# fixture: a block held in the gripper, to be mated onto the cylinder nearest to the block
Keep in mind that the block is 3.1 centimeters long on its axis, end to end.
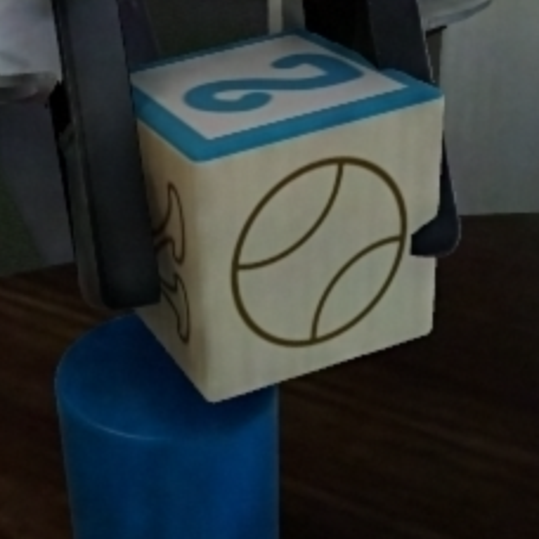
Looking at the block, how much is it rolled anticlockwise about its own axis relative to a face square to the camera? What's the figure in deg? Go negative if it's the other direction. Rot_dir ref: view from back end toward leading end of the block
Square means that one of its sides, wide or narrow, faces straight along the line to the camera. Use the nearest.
29

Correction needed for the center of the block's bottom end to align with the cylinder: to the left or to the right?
left

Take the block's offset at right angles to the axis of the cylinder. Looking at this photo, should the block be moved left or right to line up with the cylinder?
It should be moved left.

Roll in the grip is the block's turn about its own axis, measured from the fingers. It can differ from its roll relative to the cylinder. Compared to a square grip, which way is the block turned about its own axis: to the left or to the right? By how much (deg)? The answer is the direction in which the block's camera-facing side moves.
12° right
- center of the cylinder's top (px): (163, 367)
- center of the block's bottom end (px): (262, 309)
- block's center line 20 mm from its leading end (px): (259, 167)
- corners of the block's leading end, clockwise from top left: (108, 286), (303, 231), (439, 335), (209, 409)
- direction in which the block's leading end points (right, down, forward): [0.11, 0.90, 0.42]
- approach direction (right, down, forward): [0.11, 0.89, 0.44]
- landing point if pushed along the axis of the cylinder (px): (263, 362)
